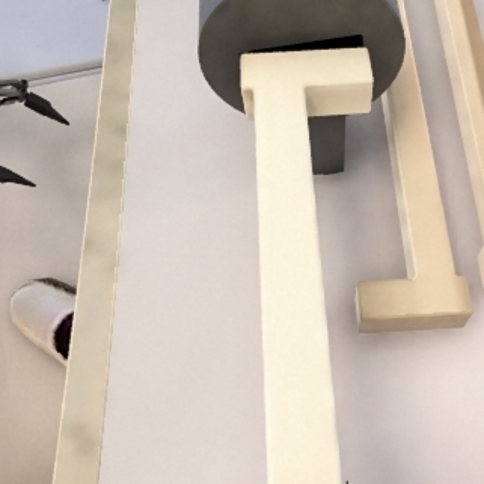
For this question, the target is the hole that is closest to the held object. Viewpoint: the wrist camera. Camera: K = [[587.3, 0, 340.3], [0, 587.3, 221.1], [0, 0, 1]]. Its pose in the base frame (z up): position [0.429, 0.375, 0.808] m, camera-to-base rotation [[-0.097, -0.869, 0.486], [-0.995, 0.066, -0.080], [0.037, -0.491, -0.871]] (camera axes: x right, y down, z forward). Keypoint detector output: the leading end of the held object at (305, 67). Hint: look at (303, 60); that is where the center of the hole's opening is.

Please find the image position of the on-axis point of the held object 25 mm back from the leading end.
(310, 122)
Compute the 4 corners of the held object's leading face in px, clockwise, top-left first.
(239, 52), (367, 45), (365, 80), (245, 87)
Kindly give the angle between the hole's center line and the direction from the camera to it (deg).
45°
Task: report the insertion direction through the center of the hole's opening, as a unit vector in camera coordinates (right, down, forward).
[-0.10, -0.87, 0.49]
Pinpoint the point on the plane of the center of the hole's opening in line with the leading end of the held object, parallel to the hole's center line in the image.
(304, 56)
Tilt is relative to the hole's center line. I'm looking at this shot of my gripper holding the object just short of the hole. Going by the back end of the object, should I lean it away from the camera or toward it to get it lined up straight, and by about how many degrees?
Away from the camera, 2°
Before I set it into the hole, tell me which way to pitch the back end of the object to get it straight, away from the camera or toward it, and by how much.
Away from the camera by 2°
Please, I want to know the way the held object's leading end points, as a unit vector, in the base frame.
[1.00, 0.00, -0.03]
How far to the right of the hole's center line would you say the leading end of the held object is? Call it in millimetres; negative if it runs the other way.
0.4
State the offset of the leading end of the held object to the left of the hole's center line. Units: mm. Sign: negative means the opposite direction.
-0.4
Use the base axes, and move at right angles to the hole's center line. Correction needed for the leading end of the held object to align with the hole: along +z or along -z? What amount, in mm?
-z, 2.1 mm
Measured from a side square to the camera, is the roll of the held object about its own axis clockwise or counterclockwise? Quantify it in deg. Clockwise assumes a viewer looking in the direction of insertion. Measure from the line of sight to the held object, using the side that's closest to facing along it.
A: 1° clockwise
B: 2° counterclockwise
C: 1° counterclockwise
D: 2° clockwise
D
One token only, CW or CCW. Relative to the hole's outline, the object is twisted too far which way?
CW
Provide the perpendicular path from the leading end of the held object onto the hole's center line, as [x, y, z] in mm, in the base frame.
[0.0, 0.2, -2.1]
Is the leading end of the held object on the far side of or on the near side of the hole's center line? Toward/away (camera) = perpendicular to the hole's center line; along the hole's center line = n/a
Near side
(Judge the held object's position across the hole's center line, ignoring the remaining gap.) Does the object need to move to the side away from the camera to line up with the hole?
Yes
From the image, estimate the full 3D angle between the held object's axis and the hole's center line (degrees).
2°
